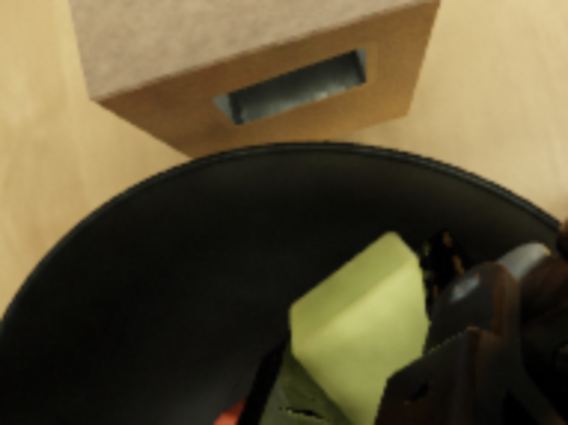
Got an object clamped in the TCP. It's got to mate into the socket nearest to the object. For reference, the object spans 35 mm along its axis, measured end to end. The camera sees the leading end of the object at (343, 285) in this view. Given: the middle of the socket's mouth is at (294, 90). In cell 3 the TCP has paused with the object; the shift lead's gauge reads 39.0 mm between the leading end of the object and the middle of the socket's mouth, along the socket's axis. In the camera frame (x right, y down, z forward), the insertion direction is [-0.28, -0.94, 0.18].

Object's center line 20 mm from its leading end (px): (408, 359)
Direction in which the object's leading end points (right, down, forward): [-0.64, -0.77, -0.08]
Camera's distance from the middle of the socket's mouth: 15.5 cm
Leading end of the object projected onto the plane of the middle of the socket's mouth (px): (287, 92)
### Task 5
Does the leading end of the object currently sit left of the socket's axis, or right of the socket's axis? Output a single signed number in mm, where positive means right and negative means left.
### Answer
-1.5
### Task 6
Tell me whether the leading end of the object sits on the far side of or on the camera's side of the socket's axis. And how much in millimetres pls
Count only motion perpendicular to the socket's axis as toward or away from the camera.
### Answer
Hard to tell from this view: probably between 6.0 mm to the camera's side and 5.0 mm to the far side. A closer look or another angle would help.
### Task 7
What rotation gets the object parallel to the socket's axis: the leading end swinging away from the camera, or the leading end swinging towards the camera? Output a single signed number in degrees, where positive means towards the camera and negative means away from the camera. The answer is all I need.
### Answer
-14
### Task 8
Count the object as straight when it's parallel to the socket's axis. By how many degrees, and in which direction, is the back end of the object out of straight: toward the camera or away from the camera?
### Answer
14°, away from the camera
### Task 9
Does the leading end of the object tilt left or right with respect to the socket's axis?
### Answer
Left
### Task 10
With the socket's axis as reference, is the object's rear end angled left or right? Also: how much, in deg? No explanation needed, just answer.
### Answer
Right, 24 degrees
